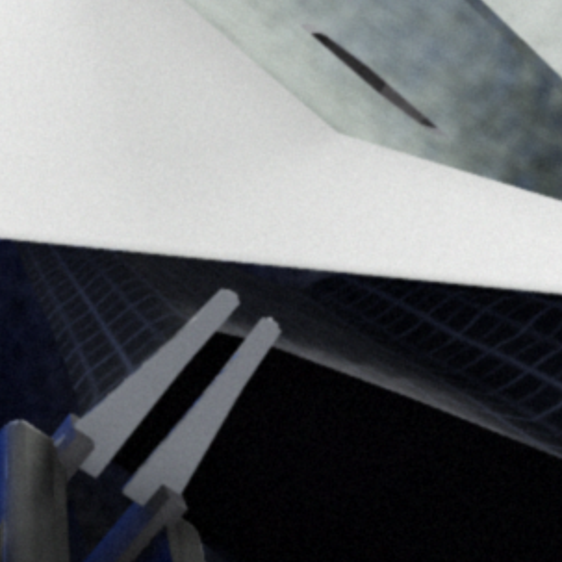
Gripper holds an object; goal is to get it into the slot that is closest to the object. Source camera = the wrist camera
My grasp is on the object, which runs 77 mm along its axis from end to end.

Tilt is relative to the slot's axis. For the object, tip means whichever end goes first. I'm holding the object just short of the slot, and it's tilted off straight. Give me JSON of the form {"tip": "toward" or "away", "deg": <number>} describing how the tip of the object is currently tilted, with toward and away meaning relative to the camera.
{"tip": "toward", "deg": 4}
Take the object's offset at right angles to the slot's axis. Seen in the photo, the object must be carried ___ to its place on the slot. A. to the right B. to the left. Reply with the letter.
B
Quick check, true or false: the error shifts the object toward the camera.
False
